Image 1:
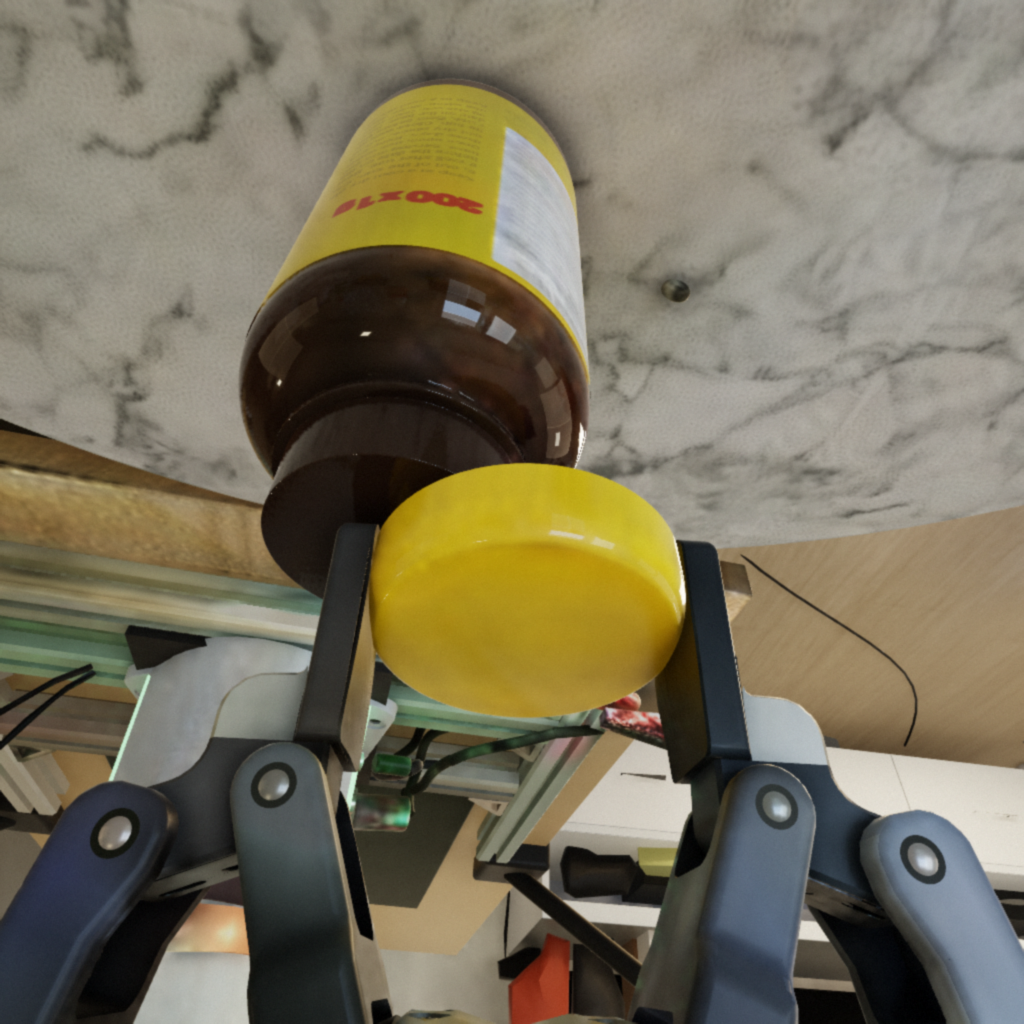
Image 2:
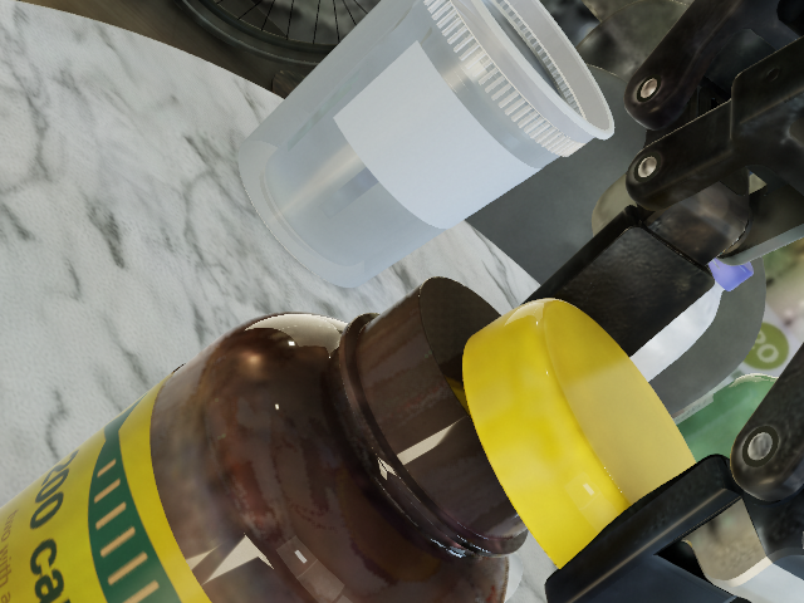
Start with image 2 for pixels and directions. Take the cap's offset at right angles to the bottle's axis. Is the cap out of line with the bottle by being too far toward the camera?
Yes
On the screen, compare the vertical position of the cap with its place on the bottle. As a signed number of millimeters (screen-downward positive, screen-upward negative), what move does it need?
-18.8 mm
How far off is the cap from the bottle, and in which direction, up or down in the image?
18.8 mm down
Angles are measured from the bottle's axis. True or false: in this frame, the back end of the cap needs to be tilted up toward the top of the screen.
True
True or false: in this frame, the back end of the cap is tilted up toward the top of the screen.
False
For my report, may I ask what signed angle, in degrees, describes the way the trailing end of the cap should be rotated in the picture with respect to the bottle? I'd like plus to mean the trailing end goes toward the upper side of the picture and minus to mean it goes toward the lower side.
+2°
